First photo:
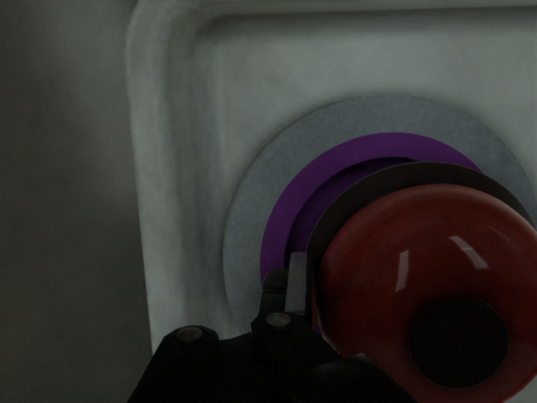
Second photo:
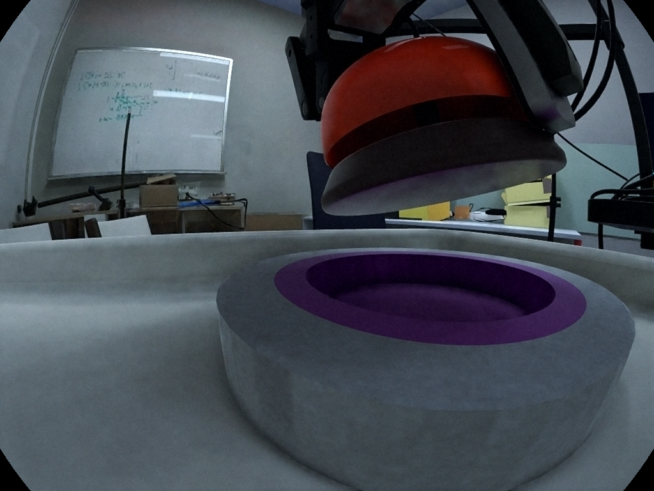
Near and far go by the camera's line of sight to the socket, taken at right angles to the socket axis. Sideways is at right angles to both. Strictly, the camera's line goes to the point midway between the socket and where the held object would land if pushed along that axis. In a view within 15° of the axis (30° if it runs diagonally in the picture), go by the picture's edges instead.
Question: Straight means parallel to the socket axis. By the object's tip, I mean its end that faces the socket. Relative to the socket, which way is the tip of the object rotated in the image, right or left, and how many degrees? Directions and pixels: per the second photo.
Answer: Right, 11.6 degrees
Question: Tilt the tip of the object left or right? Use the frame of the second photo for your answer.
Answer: Left
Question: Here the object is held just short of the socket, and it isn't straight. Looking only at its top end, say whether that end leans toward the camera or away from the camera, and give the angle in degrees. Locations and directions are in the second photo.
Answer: Away from the camera, 1.7°
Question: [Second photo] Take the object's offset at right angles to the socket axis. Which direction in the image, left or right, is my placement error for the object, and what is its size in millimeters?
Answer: Right, 3.4 mm
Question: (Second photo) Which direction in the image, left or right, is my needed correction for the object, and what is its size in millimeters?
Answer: Left, 3.4 mm
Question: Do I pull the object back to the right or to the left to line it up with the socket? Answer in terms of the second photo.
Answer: left
